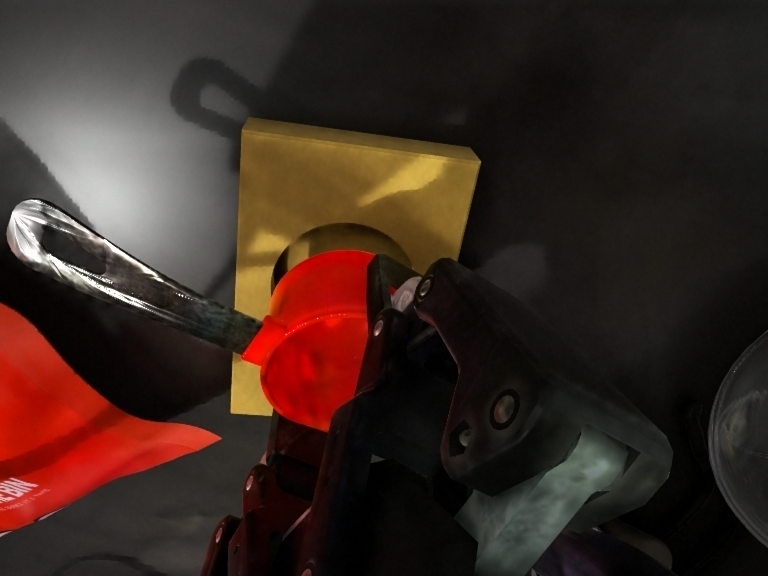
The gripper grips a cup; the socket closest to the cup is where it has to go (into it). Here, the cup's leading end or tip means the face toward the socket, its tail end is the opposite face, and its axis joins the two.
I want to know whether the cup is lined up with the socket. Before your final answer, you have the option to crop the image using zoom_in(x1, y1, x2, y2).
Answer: zoom_in(220, 150, 510, 440)
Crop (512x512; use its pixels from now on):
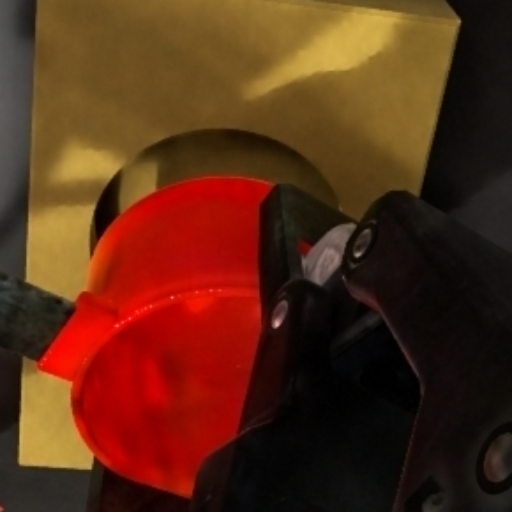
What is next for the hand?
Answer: Swing the cup's tail end 10° toward the camera, pivoting on its leading end. Then push it straight in.
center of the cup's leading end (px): (221, 275)
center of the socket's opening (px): (219, 247)
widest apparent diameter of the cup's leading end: 253 px
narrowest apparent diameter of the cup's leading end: 192 px
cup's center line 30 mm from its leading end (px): (227, 387)
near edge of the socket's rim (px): (214, 128)
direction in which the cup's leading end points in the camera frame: [-0.09, -0.62, 0.78]
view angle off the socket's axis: 29°
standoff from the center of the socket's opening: 11 mm
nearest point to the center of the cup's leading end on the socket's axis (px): (220, 275)
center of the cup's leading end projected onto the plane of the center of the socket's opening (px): (219, 248)
